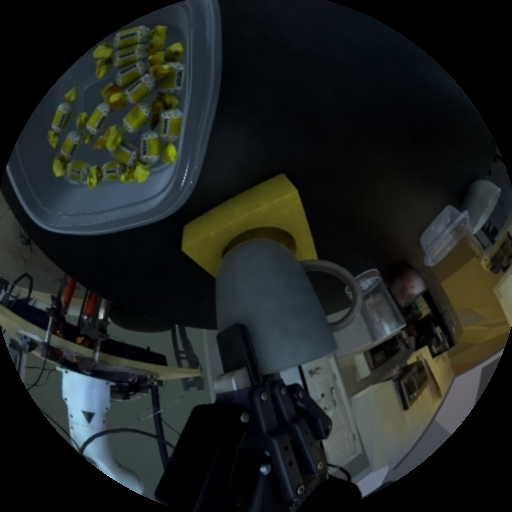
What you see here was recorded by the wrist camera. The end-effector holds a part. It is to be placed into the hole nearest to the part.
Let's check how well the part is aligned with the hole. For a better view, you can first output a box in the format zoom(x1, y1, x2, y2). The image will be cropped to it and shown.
zoom(150, 220, 360, 430)
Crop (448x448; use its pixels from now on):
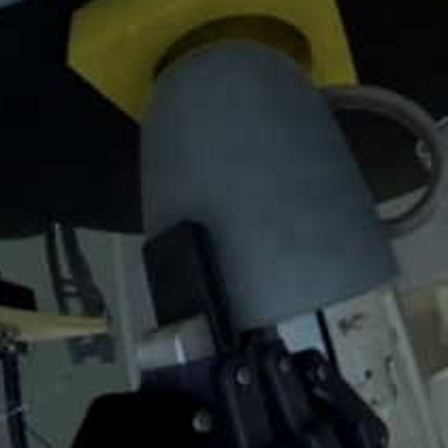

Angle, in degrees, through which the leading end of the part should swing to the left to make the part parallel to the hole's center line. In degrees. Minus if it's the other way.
-1

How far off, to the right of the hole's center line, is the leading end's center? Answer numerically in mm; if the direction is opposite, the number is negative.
-6.8

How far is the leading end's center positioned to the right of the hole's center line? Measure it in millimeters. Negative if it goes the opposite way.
-6.8

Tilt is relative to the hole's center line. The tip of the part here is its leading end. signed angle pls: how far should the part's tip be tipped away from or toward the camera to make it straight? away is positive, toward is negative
+3°

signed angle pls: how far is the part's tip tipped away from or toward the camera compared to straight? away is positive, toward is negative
-3°
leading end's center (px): (222, 87)
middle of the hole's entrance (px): (235, 79)
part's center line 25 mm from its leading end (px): (234, 132)
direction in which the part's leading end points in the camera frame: [-0.22, -0.77, 0.60]
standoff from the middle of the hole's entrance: 4.4 mm
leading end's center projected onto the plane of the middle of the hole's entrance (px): (220, 80)
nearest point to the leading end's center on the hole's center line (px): (237, 85)
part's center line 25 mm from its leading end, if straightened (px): (233, 131)
